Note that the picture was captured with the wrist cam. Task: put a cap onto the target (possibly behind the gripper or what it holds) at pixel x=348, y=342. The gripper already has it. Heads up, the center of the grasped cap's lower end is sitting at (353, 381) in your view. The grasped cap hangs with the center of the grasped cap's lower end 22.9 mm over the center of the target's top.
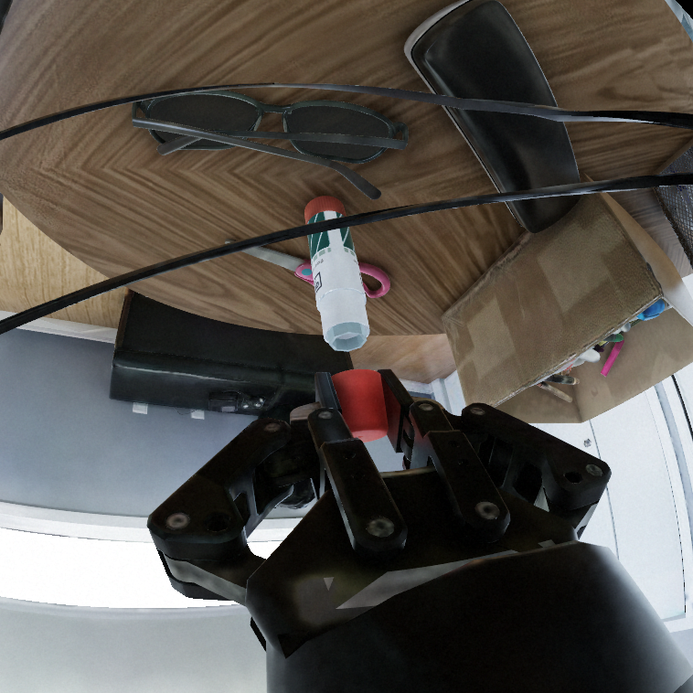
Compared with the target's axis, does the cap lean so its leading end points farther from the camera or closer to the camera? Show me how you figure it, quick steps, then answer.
Leading end at (353, 381)
20 mm back along its center line: (358, 422)
If it were straight, that would be at (359, 422)
The difference has a component of 0.5 px farther from the camera
At about 0.7 px/mm, that's 0.5 / 0.7 = 0.7 mm
Its tail end leans asin(0.7 / 20) = 2° that way, so its leading end points closer to the camera
So: Closer

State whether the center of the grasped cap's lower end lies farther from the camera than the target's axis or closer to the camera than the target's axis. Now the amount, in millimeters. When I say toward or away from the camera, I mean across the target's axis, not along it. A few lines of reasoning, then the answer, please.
Leading end at (353, 381), target at (348, 342)
Gap along the axis ≈ 22.9 mm
Pushed straight on, it lands at (347, 338)
Its miss has a component of 4.0 px closer to the camera
Scale that way ≈ 1.04 px/mm
Offset = 4.0 / 1.04 = 3.8 mm
So: Closer, 3.8 mm

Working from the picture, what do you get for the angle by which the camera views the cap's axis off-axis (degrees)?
68°

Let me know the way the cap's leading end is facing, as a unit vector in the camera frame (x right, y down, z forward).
[-0.05, -0.91, 0.41]

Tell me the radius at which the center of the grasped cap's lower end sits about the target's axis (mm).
3.9 mm
